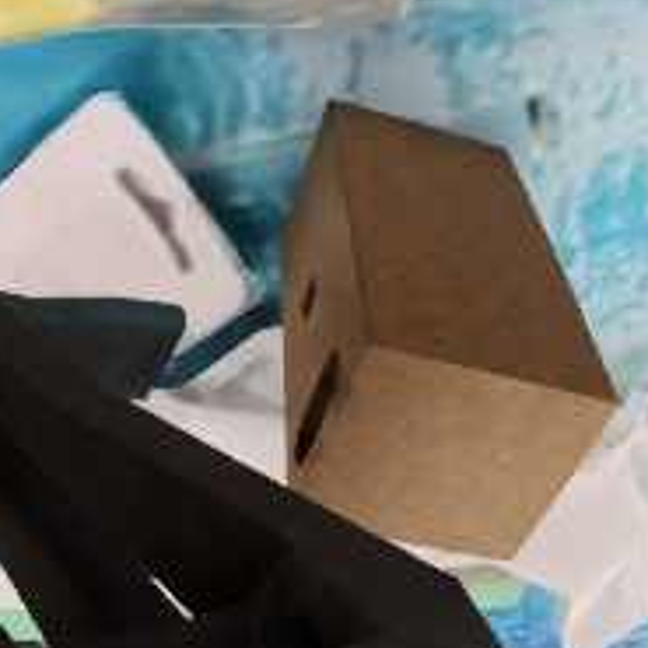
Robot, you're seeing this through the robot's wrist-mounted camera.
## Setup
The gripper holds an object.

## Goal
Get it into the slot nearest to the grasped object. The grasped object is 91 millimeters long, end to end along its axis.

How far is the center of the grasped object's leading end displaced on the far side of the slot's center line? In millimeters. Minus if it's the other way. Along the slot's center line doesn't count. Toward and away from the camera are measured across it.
-2.4
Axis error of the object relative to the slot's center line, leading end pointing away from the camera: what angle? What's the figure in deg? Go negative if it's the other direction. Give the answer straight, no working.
24
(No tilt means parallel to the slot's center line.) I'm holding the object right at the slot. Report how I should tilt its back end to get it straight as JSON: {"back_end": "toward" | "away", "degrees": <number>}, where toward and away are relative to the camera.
{"back_end": "away", "degrees": 24}
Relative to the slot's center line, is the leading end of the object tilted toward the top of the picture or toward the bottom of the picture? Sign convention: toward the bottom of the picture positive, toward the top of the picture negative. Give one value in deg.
-3
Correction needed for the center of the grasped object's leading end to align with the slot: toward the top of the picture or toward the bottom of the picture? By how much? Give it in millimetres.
3.2 mm down
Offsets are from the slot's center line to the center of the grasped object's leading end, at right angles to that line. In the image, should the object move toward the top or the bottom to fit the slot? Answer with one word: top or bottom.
bottom
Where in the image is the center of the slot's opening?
(316, 410)
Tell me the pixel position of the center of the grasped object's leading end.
(162, 354)
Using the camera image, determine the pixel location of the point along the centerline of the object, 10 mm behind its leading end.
(99, 344)
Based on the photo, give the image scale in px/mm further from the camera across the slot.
1.6
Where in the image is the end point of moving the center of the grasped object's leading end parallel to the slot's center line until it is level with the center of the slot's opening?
(324, 390)
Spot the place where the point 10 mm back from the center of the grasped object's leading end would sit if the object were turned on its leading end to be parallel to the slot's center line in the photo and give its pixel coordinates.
(94, 338)
